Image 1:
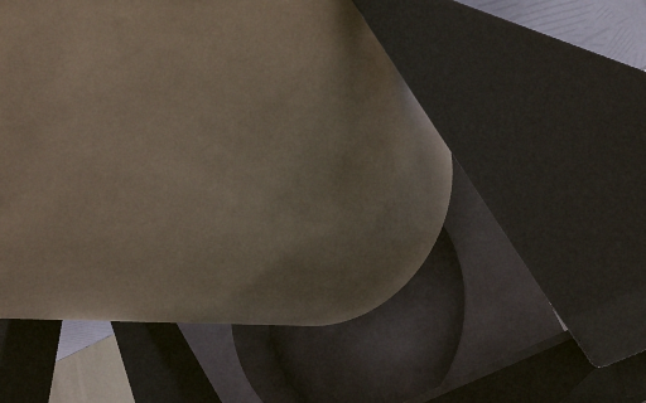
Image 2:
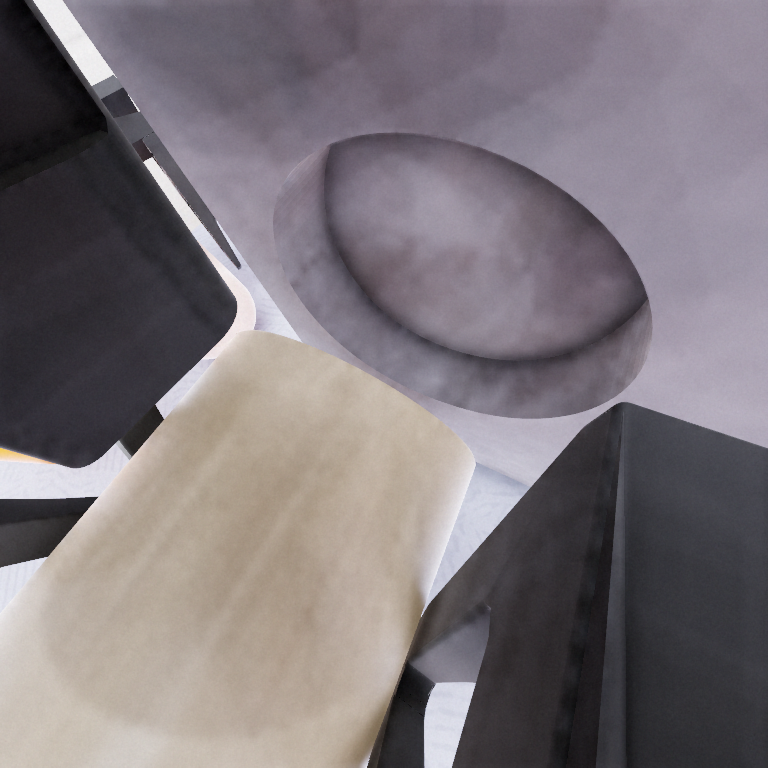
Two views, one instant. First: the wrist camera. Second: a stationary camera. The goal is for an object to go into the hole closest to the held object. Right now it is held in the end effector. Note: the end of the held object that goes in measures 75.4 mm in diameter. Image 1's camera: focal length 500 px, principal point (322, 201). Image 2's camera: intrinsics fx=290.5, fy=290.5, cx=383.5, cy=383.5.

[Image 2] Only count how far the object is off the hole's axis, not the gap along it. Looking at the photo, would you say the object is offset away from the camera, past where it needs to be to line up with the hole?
Yes
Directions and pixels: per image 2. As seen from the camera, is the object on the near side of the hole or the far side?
far
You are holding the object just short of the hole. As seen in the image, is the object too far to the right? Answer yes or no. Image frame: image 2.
No
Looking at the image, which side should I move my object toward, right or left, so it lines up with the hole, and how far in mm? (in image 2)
Right, 6.6 mm
